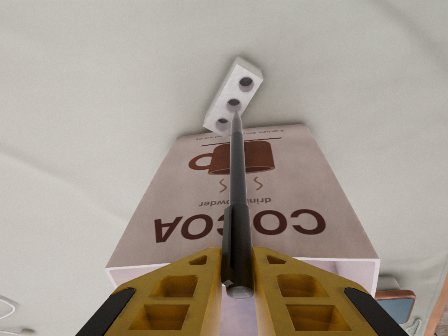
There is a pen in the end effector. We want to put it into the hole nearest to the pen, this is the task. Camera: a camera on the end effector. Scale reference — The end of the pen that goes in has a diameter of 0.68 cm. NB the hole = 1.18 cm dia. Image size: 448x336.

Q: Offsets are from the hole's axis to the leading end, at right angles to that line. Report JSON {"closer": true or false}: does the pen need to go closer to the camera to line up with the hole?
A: {"closer": true}

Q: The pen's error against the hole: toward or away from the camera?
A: Away

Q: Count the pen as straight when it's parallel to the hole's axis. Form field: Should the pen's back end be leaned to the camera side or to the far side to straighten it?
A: The back end should be leaned 4° to the camera side.

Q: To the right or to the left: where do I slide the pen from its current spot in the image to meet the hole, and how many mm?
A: To the left, 2 mm
